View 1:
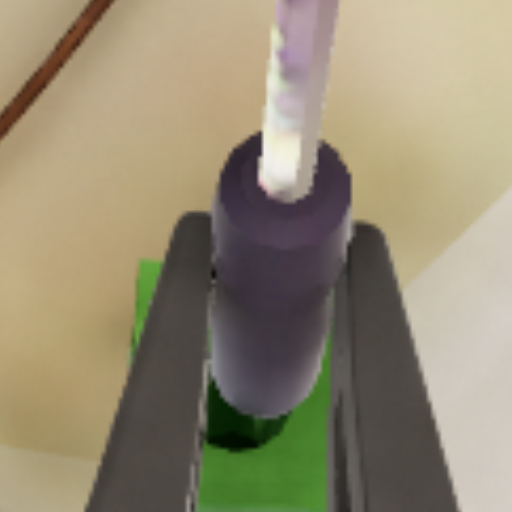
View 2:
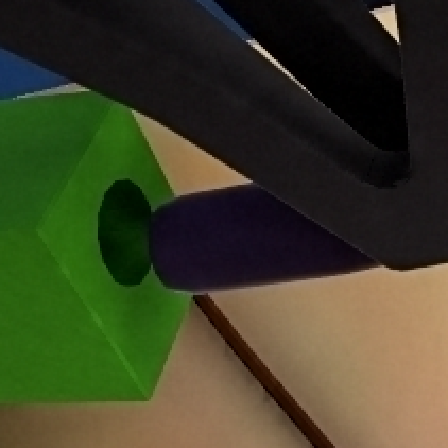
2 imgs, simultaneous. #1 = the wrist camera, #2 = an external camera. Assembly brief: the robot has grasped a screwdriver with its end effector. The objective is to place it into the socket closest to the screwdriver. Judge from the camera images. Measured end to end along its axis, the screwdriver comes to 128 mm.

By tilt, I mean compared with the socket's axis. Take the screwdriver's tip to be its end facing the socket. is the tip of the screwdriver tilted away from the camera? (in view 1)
yes
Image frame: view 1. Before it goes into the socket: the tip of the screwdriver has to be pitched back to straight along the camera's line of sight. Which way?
Toward the lens
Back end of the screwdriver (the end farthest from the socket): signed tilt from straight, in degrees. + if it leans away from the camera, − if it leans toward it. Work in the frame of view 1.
-5°
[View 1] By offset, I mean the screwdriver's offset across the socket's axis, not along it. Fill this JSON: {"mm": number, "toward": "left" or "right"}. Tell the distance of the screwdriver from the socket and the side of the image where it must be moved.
{"mm": 3, "toward": "left"}
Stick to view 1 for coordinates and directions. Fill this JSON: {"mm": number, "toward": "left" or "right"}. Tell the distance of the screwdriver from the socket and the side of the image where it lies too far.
{"mm": 3, "toward": "right"}
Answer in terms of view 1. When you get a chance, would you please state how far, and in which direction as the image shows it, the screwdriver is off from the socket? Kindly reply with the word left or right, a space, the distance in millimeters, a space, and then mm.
right 3 mm
